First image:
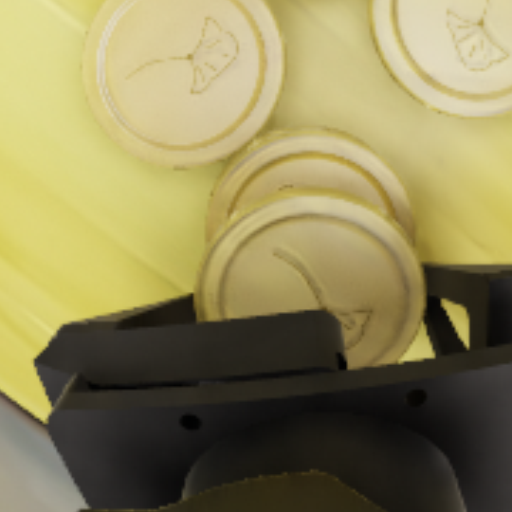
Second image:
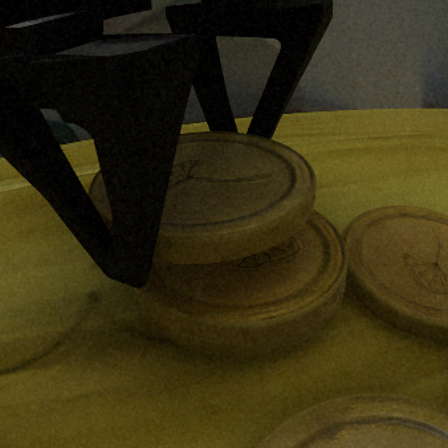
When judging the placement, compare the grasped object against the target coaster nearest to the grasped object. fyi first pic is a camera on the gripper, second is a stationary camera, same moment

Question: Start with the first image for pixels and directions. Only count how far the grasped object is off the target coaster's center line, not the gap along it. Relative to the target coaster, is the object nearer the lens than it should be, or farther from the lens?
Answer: Farther
